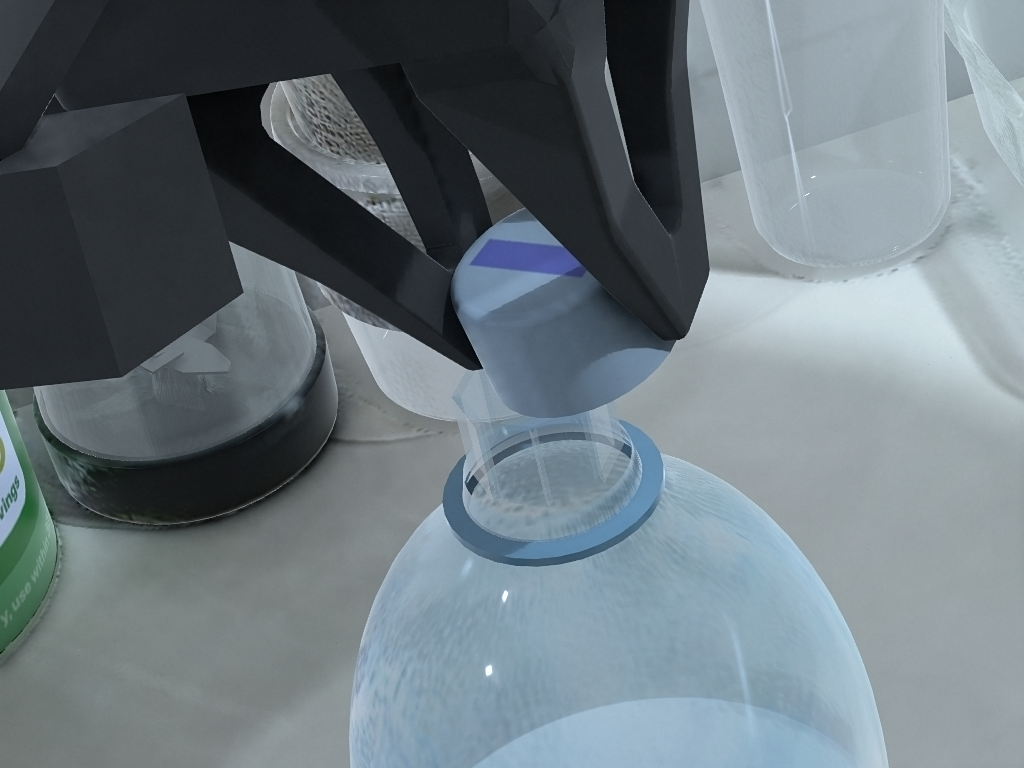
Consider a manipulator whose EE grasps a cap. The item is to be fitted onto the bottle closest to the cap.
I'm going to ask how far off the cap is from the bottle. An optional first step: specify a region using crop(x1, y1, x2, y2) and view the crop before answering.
crop(360, 100, 880, 620)
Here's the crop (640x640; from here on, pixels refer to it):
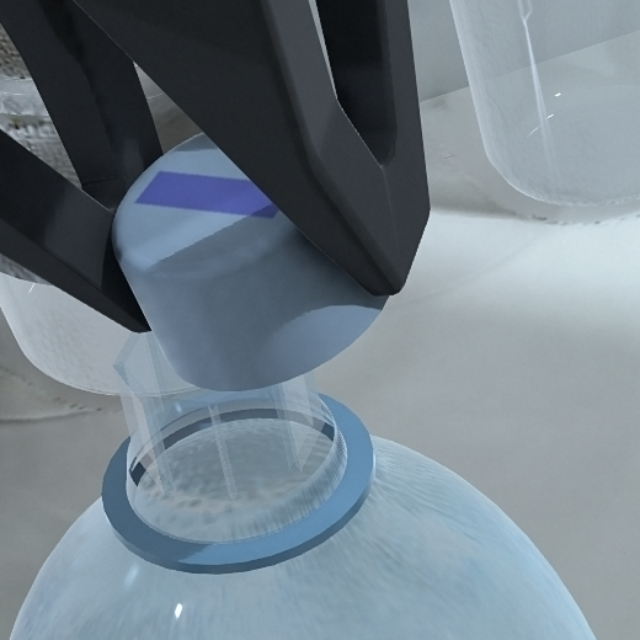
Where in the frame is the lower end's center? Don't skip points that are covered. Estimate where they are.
(278, 304)
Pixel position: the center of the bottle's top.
(208, 349)
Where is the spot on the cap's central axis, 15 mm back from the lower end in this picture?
(228, 206)
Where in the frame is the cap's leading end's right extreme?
(393, 257)
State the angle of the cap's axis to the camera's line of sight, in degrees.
55°
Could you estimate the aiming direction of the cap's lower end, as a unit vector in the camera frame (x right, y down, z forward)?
[0.38, 0.72, 0.57]
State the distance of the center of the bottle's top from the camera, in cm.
44.5 cm
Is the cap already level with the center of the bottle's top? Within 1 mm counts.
no
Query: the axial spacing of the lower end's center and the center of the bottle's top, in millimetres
7.0 mm
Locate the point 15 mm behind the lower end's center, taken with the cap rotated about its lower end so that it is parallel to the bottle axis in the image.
(255, 199)
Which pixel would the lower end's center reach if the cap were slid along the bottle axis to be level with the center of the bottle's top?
(288, 352)
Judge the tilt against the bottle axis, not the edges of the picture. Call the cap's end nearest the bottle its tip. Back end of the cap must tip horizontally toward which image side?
Right
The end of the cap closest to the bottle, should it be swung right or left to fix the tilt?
It should be swung left.
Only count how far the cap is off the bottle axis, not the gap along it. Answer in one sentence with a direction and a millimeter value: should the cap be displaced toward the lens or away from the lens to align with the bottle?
It should be displaced 3.8 mm away from the lens.
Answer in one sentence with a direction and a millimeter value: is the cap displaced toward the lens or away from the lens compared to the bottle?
It is displaced 3.8 mm toward the lens.
